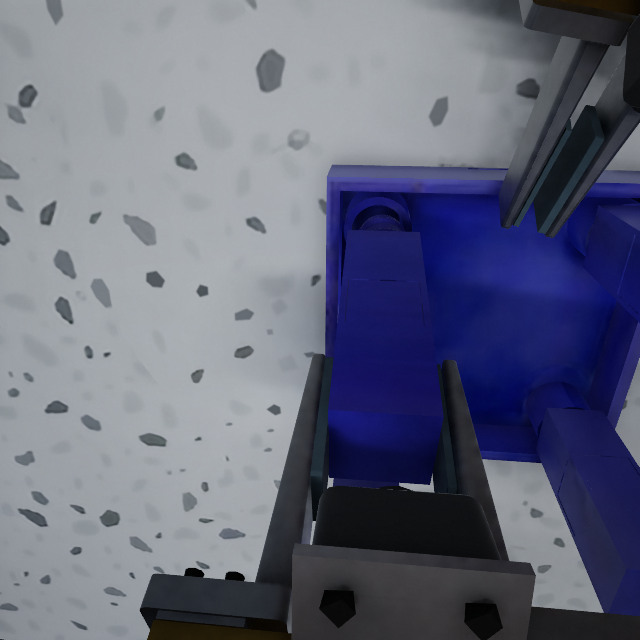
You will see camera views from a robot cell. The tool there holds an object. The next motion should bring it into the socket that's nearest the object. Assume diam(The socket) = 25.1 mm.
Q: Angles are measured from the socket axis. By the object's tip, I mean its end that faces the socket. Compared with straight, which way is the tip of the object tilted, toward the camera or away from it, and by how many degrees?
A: Toward the camera, 11°

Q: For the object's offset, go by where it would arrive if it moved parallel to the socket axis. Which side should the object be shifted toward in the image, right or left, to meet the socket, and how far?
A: Left, 1.8 mm

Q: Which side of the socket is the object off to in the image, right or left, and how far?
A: Right, 1.8 mm

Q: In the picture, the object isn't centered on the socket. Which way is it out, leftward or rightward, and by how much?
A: Rightward, 1.8 mm
